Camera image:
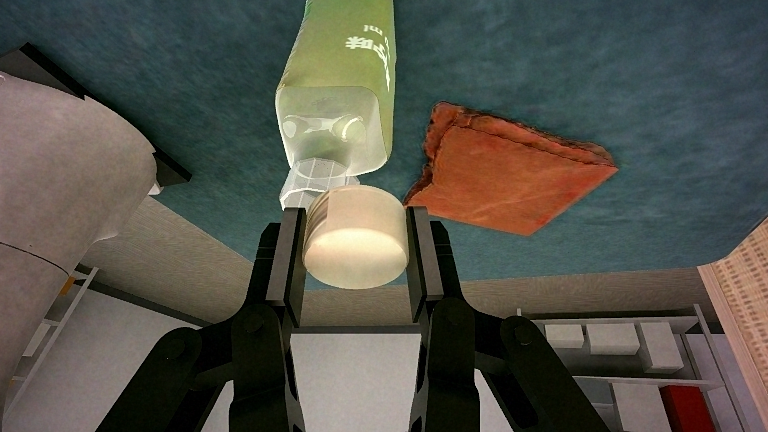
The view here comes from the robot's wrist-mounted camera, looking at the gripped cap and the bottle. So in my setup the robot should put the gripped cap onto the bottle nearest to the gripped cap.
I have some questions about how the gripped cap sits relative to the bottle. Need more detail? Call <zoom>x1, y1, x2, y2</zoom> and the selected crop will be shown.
<zoom>230, 90, 500, 360</zoom>
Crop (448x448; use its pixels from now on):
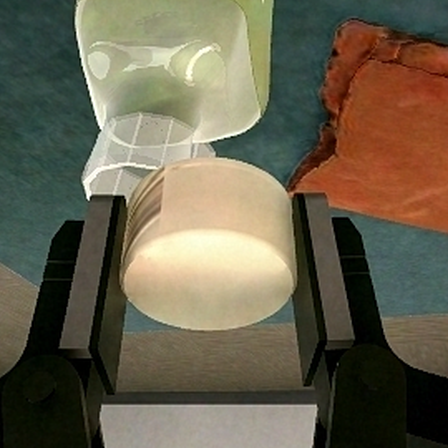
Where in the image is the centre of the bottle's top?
(146, 200)
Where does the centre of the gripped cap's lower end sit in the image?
(210, 217)
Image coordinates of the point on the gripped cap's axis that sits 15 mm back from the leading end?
(209, 269)
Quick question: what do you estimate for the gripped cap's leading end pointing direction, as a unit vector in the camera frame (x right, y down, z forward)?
[-0.04, -0.75, 0.66]
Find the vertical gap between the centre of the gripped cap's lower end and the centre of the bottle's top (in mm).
10
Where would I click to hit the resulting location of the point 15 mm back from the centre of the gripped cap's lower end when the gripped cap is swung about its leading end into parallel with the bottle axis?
(201, 274)
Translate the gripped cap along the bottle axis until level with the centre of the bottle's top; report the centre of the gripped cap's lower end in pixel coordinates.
(216, 182)
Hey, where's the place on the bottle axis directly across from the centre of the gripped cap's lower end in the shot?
(138, 233)
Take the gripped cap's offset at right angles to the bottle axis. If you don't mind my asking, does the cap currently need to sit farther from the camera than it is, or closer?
farther
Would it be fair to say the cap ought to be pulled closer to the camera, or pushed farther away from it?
pushed
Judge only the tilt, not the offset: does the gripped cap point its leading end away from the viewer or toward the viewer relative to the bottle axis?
away
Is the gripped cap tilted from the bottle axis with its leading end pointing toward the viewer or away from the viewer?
away
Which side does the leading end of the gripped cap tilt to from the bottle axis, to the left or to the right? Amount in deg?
5.4 degrees left
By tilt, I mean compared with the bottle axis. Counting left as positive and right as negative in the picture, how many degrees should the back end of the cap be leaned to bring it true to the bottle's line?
5.4°
